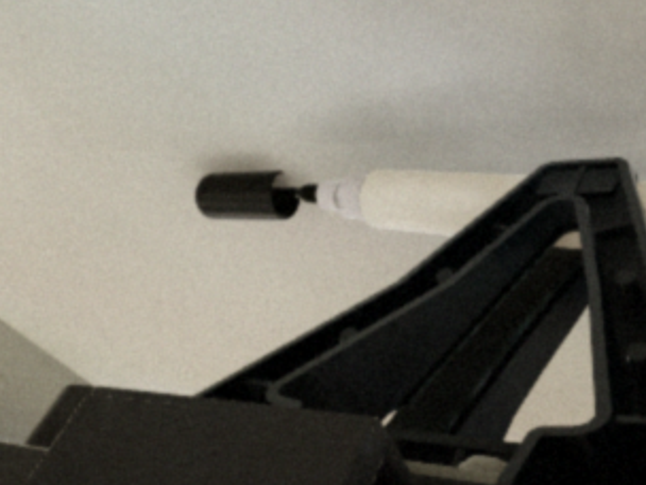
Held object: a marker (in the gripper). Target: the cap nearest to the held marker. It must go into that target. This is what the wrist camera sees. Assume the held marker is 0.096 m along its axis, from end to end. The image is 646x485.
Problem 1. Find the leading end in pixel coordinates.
x=297, y=192

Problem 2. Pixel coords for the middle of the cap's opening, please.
x=285, y=195

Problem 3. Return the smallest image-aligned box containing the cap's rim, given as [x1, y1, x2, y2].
[272, 173, 299, 216]

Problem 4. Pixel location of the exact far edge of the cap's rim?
x=299, y=194

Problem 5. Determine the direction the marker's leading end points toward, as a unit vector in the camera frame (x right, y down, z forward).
[-0.73, -0.01, 0.68]

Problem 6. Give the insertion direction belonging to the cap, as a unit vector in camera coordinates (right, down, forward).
[-0.77, 0.05, 0.63]

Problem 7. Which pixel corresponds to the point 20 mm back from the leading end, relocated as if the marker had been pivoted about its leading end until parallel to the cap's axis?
x=380, y=191

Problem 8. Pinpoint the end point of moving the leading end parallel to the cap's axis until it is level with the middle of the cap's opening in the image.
x=260, y=193

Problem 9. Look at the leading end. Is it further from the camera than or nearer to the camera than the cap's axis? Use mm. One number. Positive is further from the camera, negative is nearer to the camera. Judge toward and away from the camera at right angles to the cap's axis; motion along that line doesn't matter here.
-8.3

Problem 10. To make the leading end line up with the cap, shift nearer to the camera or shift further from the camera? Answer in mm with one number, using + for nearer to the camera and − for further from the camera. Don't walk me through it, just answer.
-8.3

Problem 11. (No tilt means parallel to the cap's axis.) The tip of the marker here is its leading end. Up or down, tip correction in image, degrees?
Down 4°

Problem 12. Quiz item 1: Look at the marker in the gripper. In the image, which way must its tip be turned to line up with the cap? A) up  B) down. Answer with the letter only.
B

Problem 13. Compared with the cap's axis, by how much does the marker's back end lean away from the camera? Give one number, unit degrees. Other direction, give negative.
-4

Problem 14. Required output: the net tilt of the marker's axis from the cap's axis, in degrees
5
